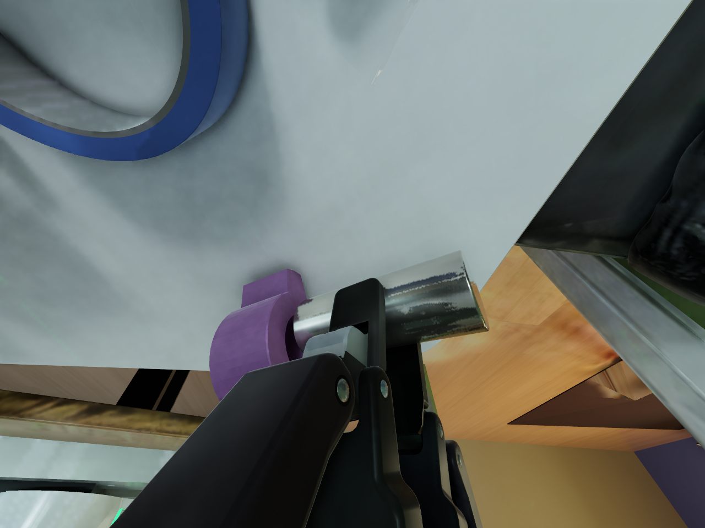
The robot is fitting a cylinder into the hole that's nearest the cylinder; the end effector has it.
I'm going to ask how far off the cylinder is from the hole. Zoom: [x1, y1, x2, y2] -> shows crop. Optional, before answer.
[250, 170, 530, 450]
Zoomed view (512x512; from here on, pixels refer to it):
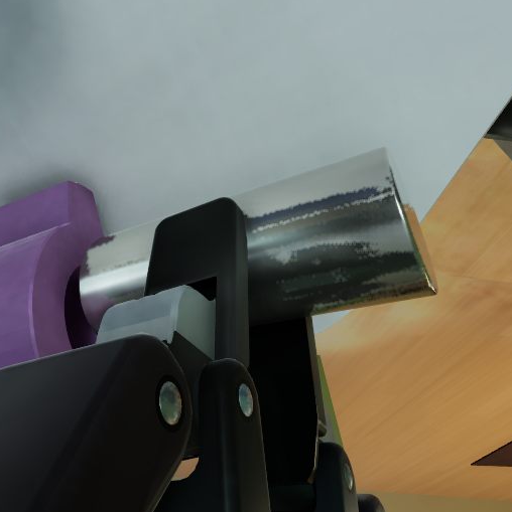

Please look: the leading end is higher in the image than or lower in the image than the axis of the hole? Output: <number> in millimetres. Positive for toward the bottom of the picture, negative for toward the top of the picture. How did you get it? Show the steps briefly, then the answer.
Leading end at (117, 289), hole at (99, 319)
Gap along the axis ≈ 8.4 mm
Pushed straight in, it lands at (93, 296)
Its miss has a component of 23.2 px toward the top of the picture
Scale that way ≈ 3.45 px/mm
Offset = 23.2 / 3.45 = 6.7 mm
Final answer: -6.7

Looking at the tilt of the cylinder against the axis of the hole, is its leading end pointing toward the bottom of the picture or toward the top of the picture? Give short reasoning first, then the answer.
Leading end at (117, 289)
50 mm back along its center line: (274, 250)
If it were straight, that would be at (280, 240)
The difference has a component of 9.2 px toward the bottom of the picture
At about 4.03 px/mm, that's 9.2 / 4.03 = 2.3 mm
Its rear end leans asin(2.3 / 50) = 3° that way, so its leading end points toward the top of the picture
Final answer: up

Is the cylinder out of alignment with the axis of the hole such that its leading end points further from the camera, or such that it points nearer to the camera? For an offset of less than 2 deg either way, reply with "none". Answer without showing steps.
further

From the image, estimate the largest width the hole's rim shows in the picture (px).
120 px

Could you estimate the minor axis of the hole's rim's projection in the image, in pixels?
62 px

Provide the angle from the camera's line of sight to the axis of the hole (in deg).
59 deg

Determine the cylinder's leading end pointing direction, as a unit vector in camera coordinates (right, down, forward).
[-0.83, 0.31, 0.46]

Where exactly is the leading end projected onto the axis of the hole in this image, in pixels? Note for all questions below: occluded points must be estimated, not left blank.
(124, 312)
